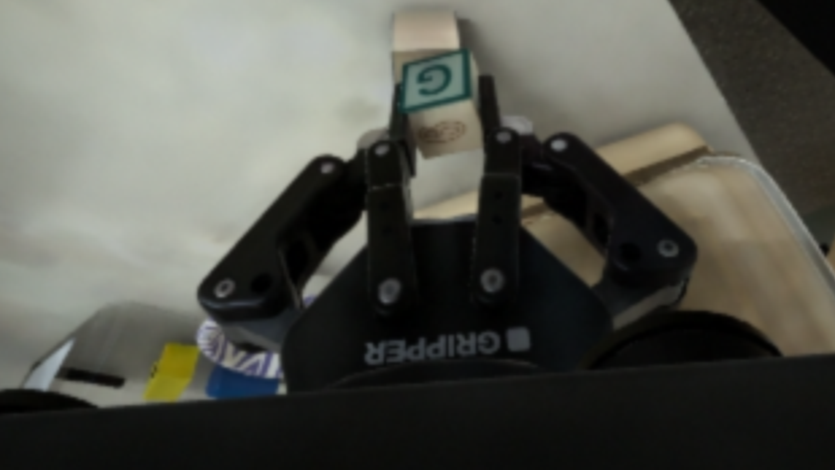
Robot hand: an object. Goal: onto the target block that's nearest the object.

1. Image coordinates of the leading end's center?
[446, 79]
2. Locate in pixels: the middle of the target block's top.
[426, 76]
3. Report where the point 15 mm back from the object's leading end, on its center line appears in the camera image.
[446, 104]
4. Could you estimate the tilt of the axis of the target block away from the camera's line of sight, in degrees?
40
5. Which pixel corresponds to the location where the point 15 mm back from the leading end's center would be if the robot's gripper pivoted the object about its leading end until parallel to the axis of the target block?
[449, 102]
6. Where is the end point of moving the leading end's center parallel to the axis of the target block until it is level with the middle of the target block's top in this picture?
[446, 75]
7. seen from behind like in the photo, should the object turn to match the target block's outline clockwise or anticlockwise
clockwise
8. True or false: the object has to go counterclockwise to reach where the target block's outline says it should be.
False.
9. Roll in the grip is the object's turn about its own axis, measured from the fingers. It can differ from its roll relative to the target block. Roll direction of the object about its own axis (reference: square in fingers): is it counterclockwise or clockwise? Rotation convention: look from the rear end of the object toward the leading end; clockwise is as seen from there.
Counterclockwise
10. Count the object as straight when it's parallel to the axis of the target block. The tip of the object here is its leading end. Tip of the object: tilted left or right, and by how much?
Right by 5°
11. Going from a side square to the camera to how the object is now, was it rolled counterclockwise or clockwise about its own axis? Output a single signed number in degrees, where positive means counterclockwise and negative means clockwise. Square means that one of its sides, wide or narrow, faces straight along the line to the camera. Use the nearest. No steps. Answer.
19
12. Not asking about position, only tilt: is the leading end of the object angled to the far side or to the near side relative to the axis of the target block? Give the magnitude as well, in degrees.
3 degrees to the near side
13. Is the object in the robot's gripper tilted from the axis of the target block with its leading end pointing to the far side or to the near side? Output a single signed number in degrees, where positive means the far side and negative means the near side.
-3
